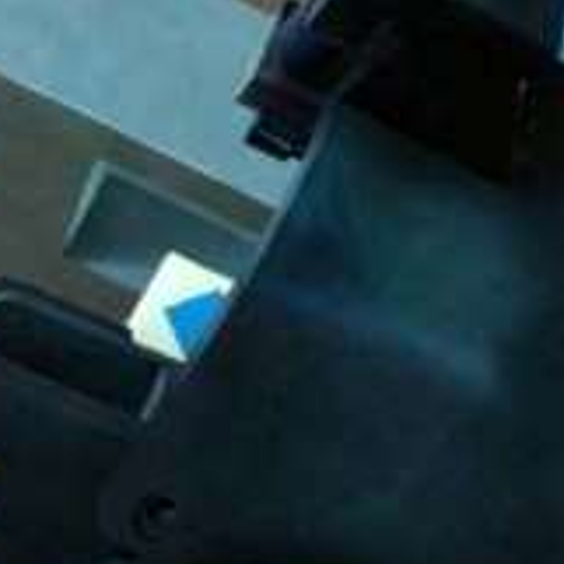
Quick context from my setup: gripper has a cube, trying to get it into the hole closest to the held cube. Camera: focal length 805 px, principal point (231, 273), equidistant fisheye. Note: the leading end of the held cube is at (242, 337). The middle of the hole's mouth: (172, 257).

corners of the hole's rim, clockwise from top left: (96, 156), (309, 261), (232, 337), (61, 255)
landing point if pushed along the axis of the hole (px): (259, 289)
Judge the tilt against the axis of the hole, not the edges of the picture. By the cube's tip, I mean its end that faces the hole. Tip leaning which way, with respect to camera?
Toward the camera.
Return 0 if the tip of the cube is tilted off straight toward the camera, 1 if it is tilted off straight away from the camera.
0
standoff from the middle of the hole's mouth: 13 mm
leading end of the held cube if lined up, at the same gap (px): (152, 304)
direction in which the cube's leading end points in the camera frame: [0.32, -0.83, 0.46]
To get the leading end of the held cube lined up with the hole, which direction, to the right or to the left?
left
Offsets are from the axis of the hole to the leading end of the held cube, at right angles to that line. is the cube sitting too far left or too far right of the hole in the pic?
too far right
